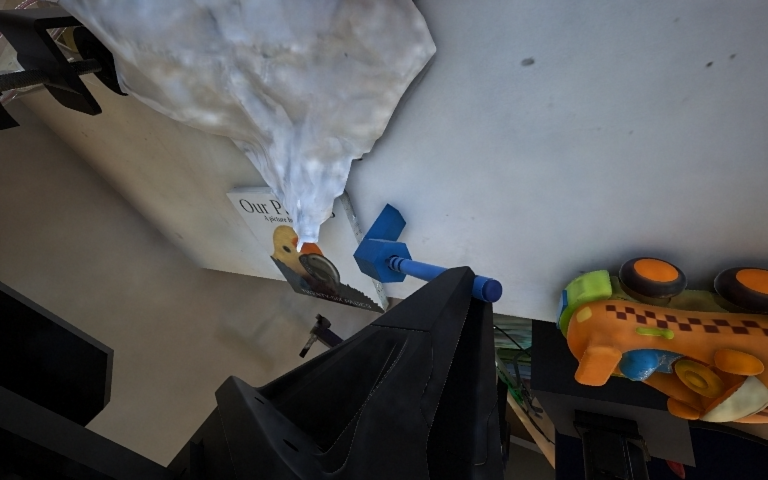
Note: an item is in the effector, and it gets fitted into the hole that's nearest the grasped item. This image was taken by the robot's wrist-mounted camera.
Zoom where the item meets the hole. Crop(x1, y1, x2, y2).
crop(330, 220, 430, 320)
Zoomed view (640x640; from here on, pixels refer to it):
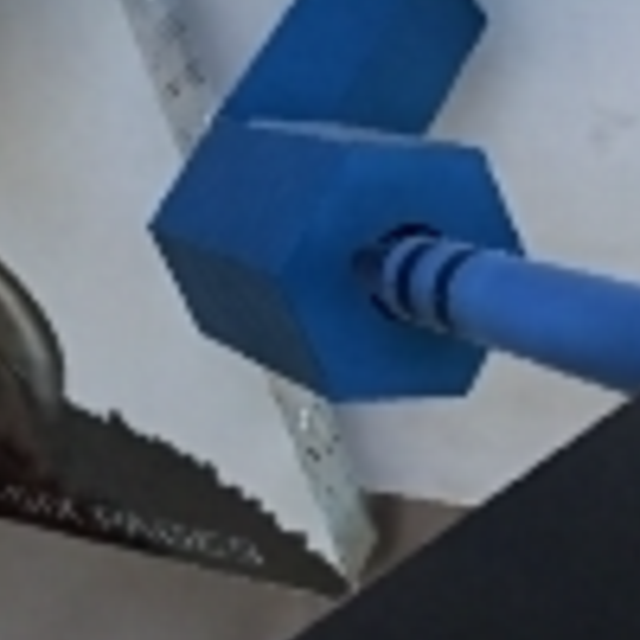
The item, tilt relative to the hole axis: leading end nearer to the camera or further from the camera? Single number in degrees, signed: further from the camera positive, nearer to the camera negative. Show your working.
If it were straight, the item would be seen about 28° from end-on
It's seen about 25° from end-on
Its rear end leans 28 - 25 = 3° nearer to the camera, so its leading end points further from the camera
Final answer: 3
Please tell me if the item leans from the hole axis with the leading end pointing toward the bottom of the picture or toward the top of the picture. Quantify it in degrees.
1° down
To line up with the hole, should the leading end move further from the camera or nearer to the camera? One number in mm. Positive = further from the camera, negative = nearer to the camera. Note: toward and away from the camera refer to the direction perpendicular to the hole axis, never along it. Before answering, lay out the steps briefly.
Leading end at (365, 262), hole at (411, 274)
Gap along the axis ≈ 0.8 mm
Pushed straight in, it lands at (361, 261)
Its miss has a component of 51.3 px nearer to the camera
Scale that way ≈ 8.83 px/mm
Offset = 51.3 / 8.83 = 5.8 mm
Final answer: 5.8
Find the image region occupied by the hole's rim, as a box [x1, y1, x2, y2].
[366, 223, 455, 323]
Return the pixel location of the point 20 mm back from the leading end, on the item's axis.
(458, 289)
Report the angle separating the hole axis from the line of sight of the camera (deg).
30
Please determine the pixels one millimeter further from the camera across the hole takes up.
8.7
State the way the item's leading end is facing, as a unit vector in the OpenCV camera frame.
[-0.39, -0.04, 0.92]
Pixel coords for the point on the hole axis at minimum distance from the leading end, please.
(415, 275)
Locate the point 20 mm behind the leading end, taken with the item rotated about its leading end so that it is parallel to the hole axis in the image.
(468, 296)
